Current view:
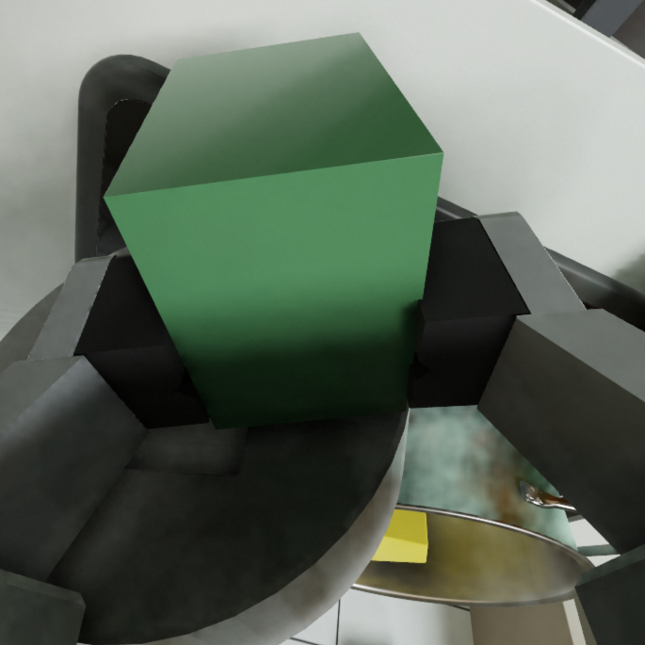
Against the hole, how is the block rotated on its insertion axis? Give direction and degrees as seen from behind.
Anticlockwise 9°
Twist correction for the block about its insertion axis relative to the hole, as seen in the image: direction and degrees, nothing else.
clockwise 9°
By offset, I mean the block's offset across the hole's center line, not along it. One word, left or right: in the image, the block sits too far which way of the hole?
right
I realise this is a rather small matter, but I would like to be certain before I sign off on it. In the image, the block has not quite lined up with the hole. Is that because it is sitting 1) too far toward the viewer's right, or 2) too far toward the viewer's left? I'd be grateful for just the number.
1
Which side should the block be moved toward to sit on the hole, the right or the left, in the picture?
left
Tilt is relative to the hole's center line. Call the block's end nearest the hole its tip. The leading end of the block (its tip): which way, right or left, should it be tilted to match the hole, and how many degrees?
Right, 2°
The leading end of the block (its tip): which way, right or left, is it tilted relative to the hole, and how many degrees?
Left, 2°
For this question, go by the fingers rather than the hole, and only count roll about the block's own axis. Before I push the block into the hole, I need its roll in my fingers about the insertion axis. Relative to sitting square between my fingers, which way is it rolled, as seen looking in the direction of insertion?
Counterclockwise
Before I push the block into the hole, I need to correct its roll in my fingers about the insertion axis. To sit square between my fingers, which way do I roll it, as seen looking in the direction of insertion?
Clockwise
